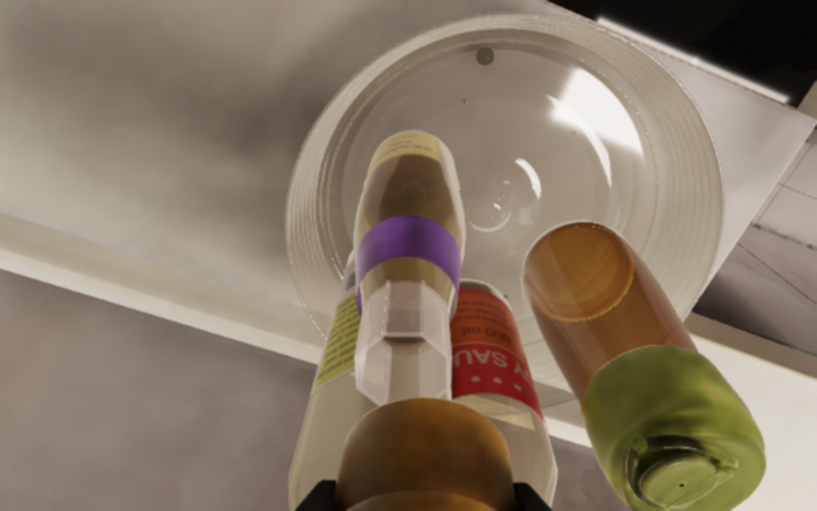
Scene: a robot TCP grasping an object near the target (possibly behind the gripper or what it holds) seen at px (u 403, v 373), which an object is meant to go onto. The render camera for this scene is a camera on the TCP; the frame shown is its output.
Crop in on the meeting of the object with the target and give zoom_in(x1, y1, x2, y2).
zoom_in(270, 141, 640, 511)
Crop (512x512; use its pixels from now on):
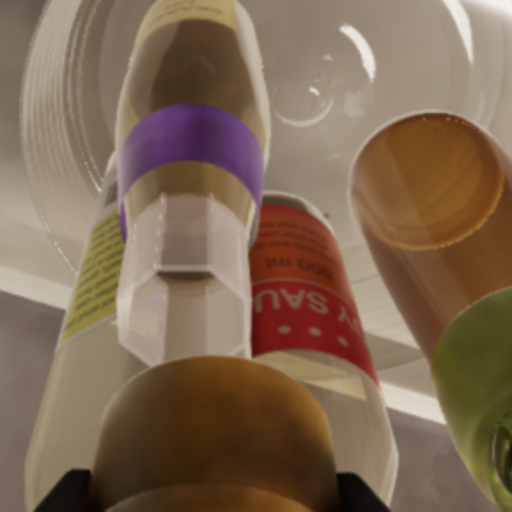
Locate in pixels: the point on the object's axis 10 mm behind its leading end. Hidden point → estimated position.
x=213, y=495
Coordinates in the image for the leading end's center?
x=214, y=435
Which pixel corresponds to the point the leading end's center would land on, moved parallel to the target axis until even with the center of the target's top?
x=213, y=287
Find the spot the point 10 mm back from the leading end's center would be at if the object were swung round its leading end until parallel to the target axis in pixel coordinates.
x=215, y=491
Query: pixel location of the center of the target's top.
x=184, y=321
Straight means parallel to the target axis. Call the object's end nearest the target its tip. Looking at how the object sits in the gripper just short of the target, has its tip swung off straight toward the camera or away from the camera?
Its tip has swung 5° toward the camera.
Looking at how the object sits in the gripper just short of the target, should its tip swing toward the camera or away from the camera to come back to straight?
Its tip should swing 5° away from the camera.
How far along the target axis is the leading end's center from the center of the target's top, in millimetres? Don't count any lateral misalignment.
37.9 mm
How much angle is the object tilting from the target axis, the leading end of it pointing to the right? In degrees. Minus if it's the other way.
1
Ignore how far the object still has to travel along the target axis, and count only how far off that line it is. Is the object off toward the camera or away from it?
toward
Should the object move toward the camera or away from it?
away
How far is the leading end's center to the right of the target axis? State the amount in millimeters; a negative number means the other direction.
5.6
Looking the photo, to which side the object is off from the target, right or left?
Right
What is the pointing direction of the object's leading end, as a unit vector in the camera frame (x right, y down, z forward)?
[0.04, -0.51, 0.86]
